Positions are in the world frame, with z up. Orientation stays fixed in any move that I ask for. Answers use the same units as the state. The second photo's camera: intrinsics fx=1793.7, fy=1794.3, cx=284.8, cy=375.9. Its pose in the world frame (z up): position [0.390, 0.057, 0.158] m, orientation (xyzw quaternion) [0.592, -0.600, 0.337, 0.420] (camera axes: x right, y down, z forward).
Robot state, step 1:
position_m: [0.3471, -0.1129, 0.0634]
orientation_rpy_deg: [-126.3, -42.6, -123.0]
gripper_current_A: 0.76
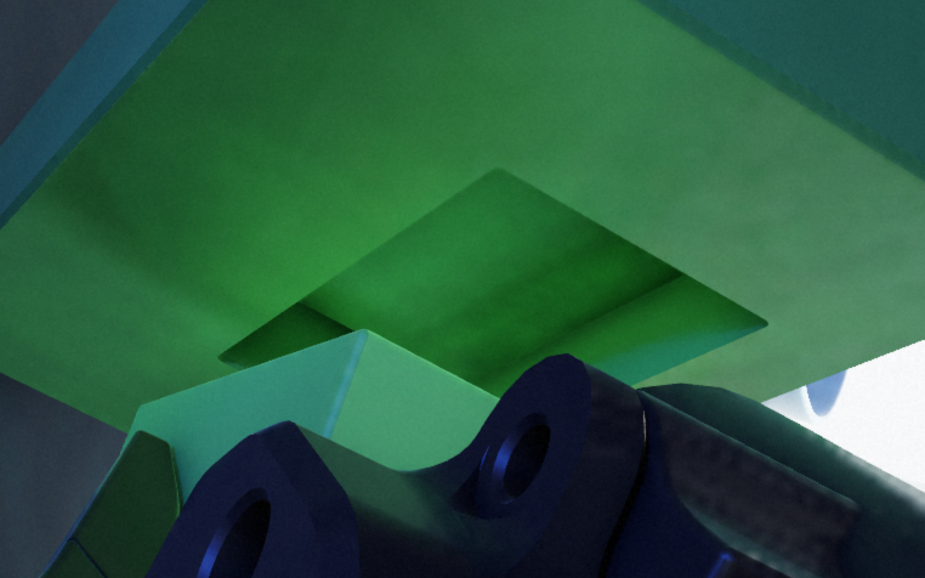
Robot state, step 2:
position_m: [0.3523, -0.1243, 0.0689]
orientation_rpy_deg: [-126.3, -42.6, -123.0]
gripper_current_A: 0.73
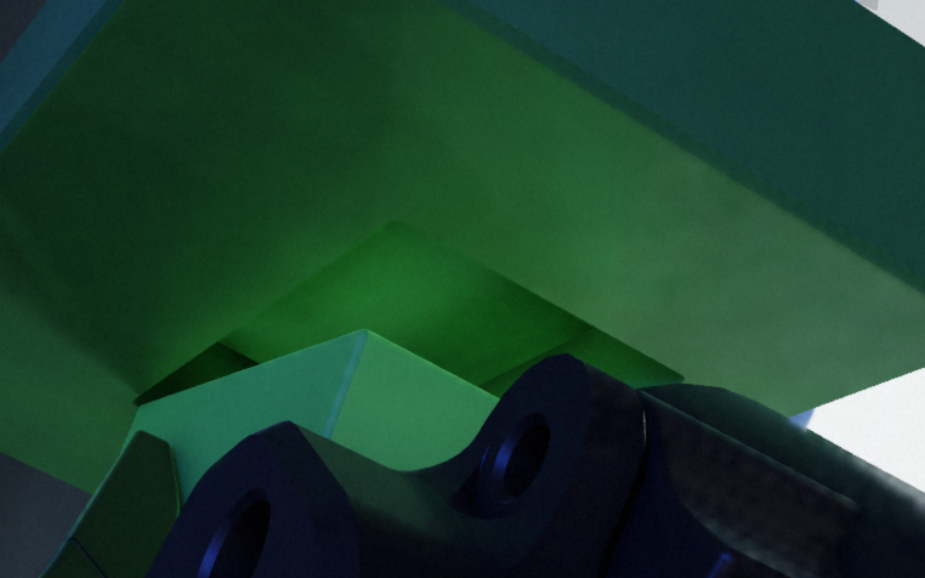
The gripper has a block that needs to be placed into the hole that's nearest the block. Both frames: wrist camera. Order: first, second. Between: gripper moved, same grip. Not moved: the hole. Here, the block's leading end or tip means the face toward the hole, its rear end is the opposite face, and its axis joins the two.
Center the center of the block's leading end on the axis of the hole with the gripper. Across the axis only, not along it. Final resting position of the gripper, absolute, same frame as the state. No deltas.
[0.3517, -0.1251, 0.0706]
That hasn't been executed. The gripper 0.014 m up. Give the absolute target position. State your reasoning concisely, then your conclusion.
Now at [0.3523, -0.1243, 0.0689]
Move by [0.0000, 0.0000, 0.0140]
x: 0.3523 + 0.0000 = 0.3523
y: -0.1243 + 0.0000 = -0.1243
z: 0.0689 + 0.0140 = 0.0829
Answer: [0.3523, -0.1243, 0.0829]
